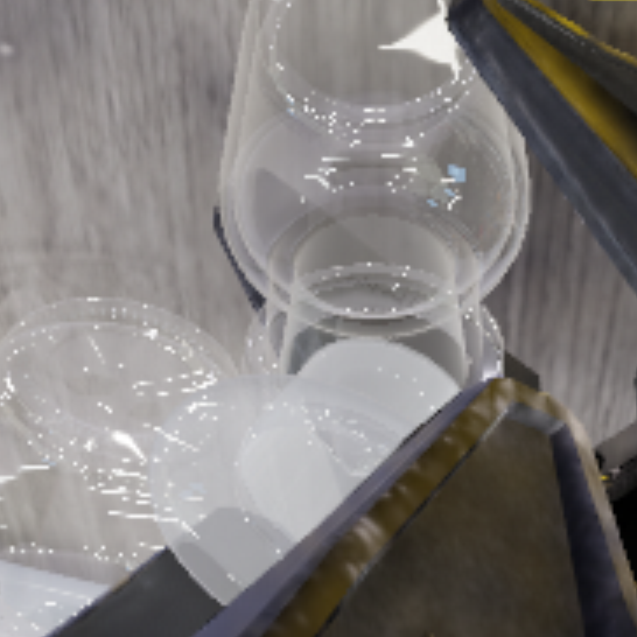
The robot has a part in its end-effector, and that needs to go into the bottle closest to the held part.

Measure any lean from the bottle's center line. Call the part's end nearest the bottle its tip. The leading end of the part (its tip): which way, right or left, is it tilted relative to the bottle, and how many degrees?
Right, 20°
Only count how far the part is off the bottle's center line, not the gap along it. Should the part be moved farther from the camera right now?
Yes
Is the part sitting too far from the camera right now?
No
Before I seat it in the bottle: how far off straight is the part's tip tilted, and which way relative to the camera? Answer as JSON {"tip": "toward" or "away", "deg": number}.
{"tip": "away", "deg": 11}
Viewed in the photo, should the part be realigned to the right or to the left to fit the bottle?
Left
